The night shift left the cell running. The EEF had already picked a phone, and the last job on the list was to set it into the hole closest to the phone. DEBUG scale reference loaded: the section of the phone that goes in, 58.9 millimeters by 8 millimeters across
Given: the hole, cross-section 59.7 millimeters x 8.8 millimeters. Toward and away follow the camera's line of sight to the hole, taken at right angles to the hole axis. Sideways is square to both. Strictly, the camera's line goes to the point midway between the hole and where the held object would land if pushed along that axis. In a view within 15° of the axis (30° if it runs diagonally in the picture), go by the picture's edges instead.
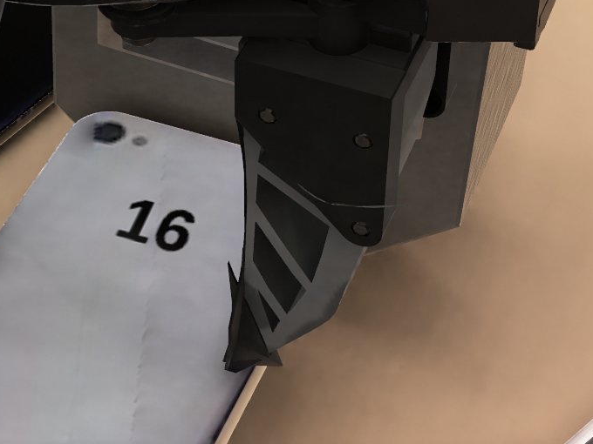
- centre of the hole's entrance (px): (257, 73)
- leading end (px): (219, 151)
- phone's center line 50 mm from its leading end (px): (118, 320)
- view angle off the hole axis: 45.6°
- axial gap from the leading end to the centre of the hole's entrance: 9.2 mm
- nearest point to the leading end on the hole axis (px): (241, 101)
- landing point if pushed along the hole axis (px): (235, 123)

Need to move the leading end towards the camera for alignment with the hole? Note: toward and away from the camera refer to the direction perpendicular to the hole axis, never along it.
yes

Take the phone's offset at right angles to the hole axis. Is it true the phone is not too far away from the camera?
No

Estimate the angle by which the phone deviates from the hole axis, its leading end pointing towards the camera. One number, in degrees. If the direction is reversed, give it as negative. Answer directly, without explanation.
-0.2

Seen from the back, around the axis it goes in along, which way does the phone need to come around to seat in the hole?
Clockwise

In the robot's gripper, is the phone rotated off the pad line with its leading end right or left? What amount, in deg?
left, 0.3°

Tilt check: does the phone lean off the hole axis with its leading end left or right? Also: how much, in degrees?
right, 0.7°

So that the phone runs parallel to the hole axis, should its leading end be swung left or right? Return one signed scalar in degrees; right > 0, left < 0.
-0.7
